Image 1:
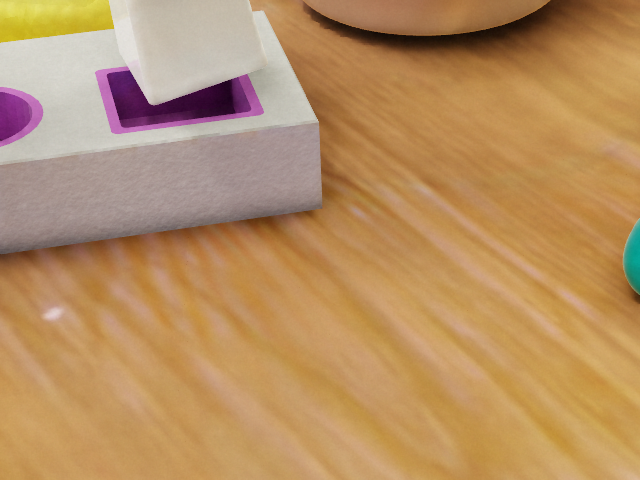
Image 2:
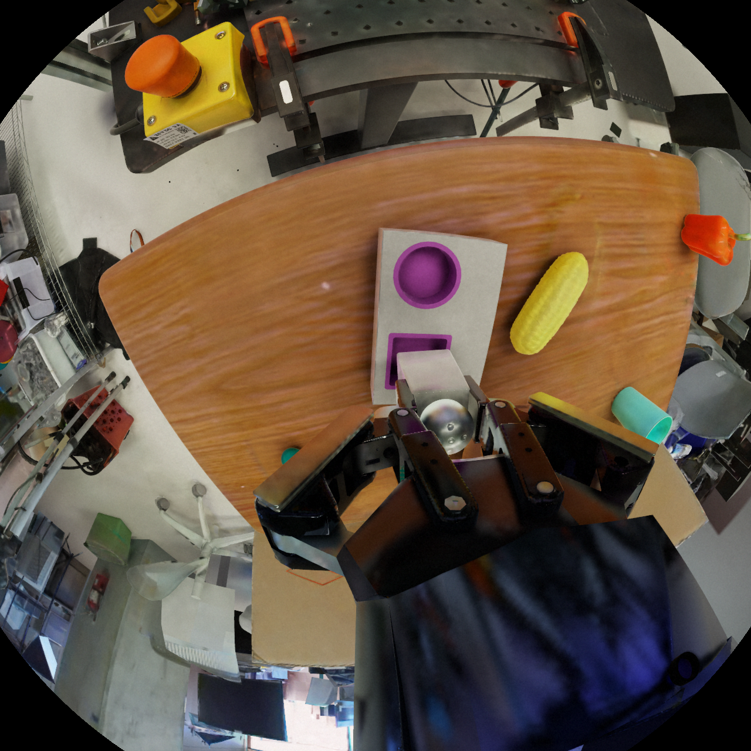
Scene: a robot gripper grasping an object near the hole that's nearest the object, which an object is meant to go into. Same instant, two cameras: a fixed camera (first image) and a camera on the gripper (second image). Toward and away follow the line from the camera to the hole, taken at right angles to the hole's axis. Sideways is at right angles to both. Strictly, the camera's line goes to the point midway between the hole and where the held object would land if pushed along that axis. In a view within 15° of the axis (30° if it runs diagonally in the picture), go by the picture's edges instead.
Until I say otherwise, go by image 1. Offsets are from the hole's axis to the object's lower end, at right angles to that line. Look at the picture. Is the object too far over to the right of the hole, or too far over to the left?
right
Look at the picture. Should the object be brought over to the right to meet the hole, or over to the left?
left
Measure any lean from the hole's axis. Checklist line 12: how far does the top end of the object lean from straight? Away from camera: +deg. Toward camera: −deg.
-5°
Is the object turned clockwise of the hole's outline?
No.
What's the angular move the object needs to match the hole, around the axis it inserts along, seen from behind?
7 degrees clockwise
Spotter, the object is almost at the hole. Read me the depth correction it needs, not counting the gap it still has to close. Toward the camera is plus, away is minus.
+4.0 mm
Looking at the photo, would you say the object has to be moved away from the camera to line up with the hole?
No
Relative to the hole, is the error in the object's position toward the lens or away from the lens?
Away from the lens
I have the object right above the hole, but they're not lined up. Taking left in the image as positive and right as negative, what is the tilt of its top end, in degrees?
9°
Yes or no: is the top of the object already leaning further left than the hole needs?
yes
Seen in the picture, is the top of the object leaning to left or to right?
left
